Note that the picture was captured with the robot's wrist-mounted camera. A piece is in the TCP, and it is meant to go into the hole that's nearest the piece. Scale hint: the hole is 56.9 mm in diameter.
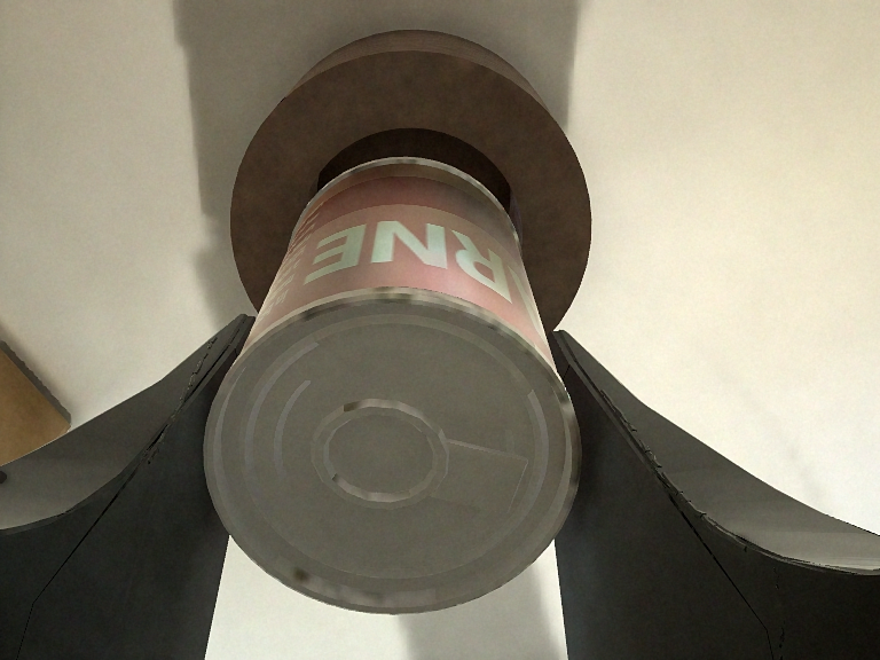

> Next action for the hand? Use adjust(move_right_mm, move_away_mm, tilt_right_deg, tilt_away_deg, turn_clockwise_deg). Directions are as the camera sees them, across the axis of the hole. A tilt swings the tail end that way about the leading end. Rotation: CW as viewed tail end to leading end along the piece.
adjust(0.9, 0.9, 0, 1, 0)
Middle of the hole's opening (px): (411, 239)
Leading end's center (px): (405, 273)
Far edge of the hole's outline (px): (404, 339)
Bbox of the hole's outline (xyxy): [300, 128, 522, 338]
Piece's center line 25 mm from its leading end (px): (403, 316)
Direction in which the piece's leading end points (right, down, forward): [-0.02, -0.41, 0.91]
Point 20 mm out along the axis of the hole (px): (409, 267)
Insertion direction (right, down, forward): [-0.01, -0.43, 0.90]
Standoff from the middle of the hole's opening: 26.2 mm
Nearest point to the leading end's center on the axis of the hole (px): (409, 277)
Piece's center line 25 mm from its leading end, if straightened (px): (402, 318)
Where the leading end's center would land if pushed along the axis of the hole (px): (408, 236)
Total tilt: 1 degree
